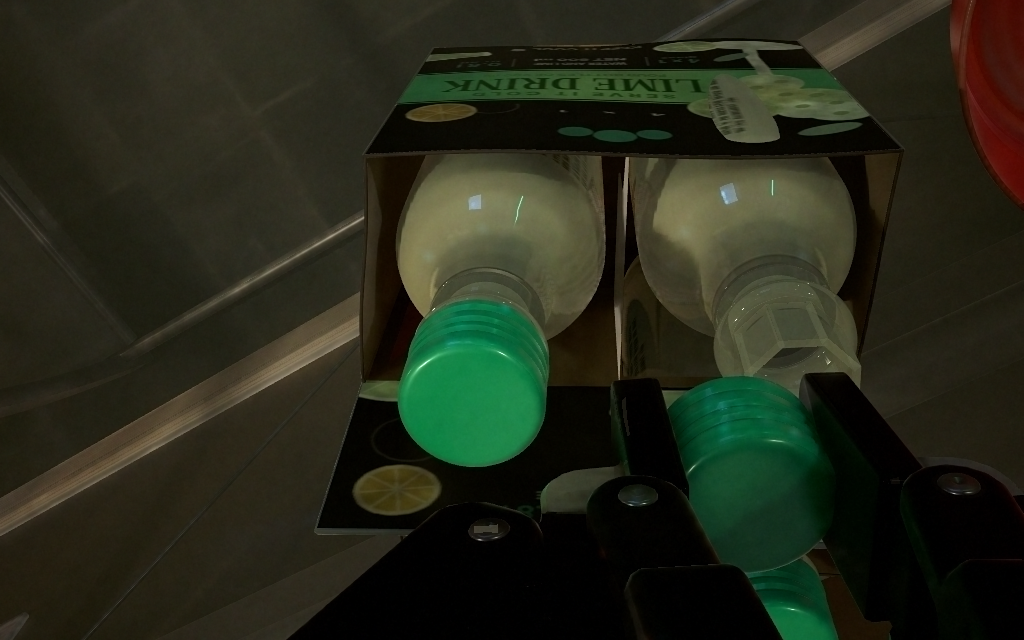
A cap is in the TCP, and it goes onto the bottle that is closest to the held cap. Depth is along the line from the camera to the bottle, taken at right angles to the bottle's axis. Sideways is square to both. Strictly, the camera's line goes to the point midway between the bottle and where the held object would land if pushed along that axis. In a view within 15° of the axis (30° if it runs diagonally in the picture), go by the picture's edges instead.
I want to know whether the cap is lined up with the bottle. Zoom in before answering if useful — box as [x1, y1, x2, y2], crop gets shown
[550, 230, 960, 640]
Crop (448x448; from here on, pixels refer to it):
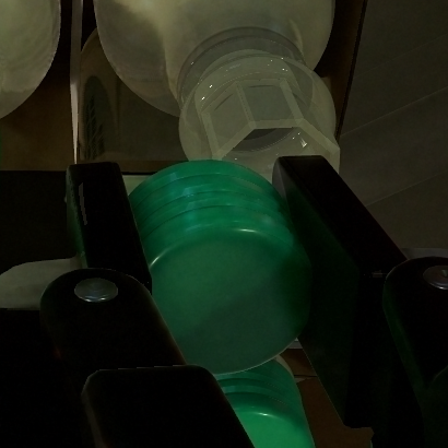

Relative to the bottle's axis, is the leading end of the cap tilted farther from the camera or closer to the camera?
closer

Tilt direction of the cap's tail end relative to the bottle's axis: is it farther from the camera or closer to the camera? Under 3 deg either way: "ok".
ok

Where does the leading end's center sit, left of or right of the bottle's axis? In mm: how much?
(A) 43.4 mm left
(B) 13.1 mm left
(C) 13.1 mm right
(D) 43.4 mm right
B

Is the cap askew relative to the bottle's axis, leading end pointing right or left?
left

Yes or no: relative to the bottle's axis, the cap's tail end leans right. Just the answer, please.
yes
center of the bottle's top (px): (275, 174)
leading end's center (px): (198, 232)
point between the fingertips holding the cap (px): (194, 219)
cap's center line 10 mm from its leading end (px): (211, 272)
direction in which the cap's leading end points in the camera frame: [0.01, -0.45, 0.89]
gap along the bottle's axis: 11.4 mm
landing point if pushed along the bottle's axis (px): (189, 191)
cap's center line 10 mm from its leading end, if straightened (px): (208, 271)
